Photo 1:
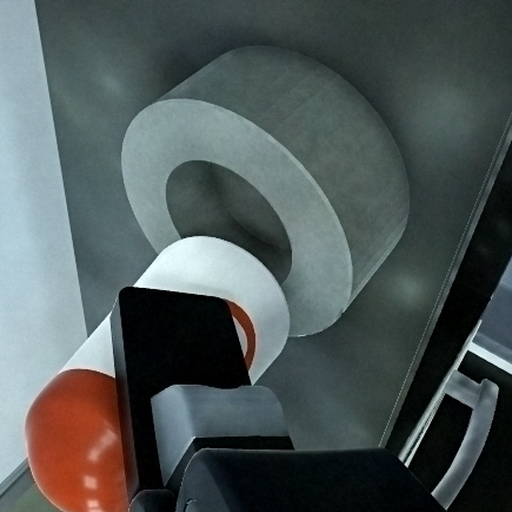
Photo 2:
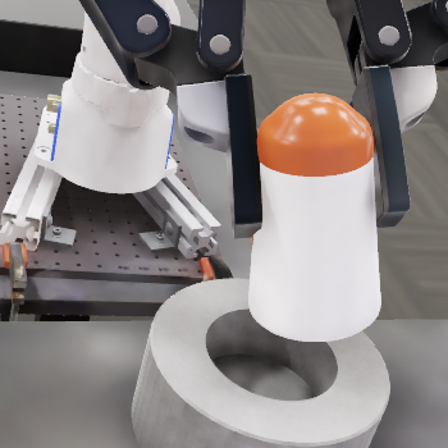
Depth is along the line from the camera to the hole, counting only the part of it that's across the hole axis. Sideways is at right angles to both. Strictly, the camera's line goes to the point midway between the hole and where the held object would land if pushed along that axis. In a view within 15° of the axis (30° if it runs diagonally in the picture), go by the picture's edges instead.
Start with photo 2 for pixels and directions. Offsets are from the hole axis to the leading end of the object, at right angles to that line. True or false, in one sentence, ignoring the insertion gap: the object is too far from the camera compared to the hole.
True, it is too far from the camera.
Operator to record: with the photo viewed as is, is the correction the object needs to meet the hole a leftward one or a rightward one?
Leftward
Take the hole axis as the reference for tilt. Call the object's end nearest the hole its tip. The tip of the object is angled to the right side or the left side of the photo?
It is angled to the right side.
